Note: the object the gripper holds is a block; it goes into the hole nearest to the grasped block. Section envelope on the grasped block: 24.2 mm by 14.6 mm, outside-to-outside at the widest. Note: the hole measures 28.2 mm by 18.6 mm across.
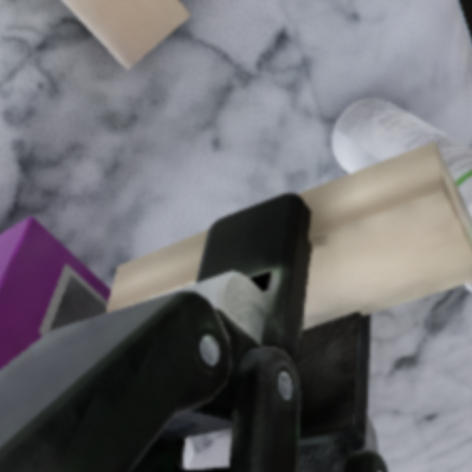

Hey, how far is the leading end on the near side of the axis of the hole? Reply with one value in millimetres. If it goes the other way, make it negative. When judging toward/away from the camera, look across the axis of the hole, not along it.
2

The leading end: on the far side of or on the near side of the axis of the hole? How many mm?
2 mm to the near side

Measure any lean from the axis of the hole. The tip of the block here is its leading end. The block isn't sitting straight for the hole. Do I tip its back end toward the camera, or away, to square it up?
Toward

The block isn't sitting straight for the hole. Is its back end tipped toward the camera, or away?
Away

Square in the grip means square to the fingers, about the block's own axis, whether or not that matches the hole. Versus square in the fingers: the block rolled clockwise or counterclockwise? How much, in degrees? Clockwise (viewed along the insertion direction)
1° clockwise

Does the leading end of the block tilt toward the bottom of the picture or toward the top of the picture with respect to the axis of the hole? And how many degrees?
1° up

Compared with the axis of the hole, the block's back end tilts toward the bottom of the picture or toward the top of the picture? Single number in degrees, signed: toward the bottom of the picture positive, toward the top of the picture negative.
1

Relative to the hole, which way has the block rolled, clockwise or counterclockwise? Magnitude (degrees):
2° counterclockwise
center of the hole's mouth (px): [99, 337]
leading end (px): [143, 321]
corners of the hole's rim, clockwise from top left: [71, 274], [144, 341], [128, 399], [48, 333]
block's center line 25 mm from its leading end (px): [236, 288]
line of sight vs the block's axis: 57°
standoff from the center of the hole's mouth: 16 mm
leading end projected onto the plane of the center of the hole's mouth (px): [95, 340]
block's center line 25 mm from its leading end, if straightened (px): [232, 287]
